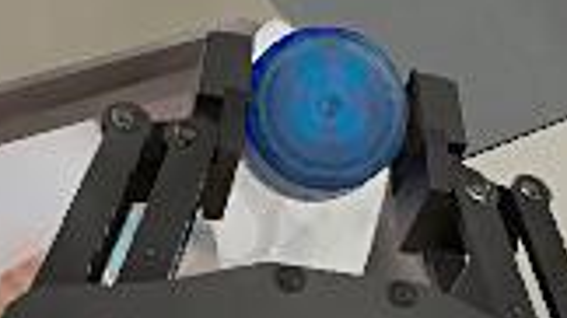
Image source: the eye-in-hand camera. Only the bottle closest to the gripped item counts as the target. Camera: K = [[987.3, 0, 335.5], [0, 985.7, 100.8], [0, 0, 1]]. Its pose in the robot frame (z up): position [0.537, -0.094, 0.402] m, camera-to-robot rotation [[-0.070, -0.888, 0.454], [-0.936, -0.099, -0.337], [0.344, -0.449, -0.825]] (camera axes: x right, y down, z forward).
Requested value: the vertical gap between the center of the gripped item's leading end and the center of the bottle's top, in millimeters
30
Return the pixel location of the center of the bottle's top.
[226, 207]
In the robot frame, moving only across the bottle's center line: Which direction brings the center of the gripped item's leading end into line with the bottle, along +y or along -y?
+y
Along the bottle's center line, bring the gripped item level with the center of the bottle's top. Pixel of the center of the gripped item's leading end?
[265, 182]
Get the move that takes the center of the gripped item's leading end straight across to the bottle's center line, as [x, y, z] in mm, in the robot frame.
[-6.6, 9.0, 0.0]
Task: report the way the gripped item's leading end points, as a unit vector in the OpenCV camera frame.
[-0.24, 0.22, 0.95]
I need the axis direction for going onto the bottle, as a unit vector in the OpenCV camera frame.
[-0.34, 0.45, 0.82]
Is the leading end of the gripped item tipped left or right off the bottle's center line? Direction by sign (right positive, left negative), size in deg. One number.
+5.4
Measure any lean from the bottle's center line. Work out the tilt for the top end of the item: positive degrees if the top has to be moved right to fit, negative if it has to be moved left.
+5.4°
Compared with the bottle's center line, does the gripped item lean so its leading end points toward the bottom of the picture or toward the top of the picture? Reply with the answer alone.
Up
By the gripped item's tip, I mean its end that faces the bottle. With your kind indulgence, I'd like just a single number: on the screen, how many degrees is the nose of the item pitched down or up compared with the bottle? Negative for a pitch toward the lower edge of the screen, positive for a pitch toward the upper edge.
+15.1°
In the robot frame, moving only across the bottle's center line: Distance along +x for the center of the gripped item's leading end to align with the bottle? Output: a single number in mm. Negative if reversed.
-7
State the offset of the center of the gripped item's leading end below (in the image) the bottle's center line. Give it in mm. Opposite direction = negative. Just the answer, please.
-7
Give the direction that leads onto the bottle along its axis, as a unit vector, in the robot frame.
[0.00, 0.00, -1.00]
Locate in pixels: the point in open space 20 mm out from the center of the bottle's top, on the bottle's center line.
[252, 171]
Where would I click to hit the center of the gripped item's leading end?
[309, 123]
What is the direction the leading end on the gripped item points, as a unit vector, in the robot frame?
[0.25, -0.11, -0.96]
